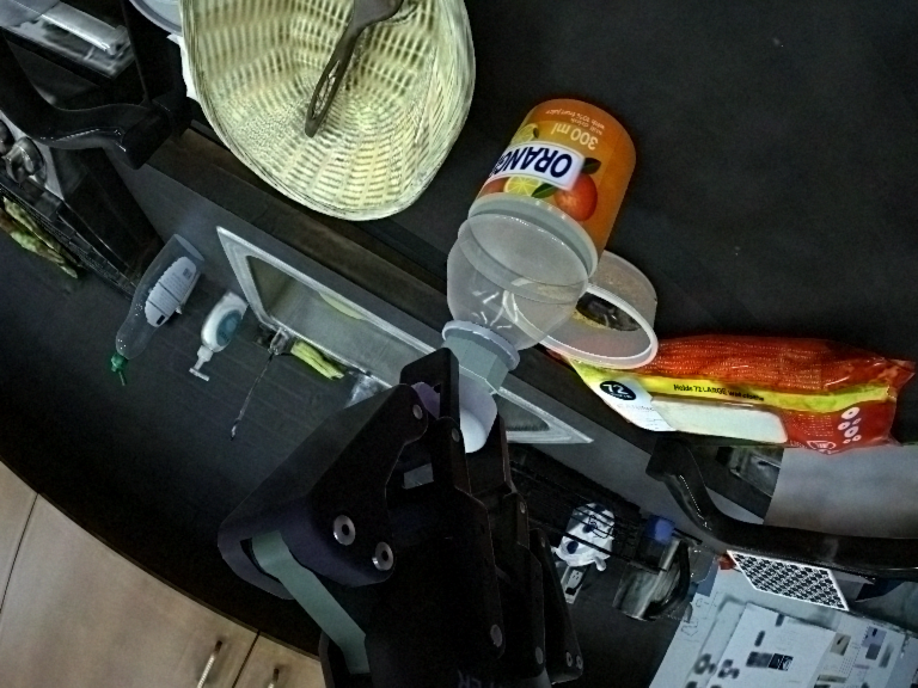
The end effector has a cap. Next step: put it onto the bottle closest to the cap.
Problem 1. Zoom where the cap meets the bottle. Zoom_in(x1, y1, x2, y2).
zoom_in(370, 300, 530, 460)
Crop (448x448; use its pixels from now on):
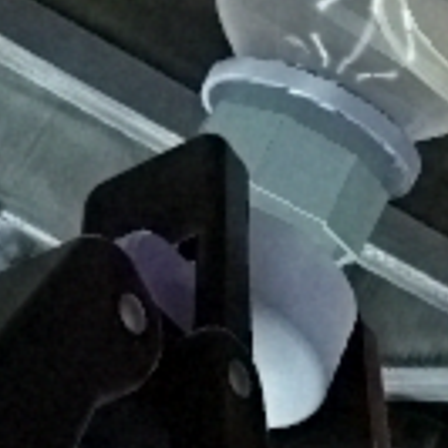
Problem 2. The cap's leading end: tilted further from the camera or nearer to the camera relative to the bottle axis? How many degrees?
Further, 23°
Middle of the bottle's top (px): (263, 220)
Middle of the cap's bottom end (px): (237, 279)
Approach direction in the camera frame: [0.43, -0.85, 0.30]
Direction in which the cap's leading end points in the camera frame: [0.35, -0.68, 0.65]
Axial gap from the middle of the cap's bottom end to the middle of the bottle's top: 9.1 mm
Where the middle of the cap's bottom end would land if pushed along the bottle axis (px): (266, 221)
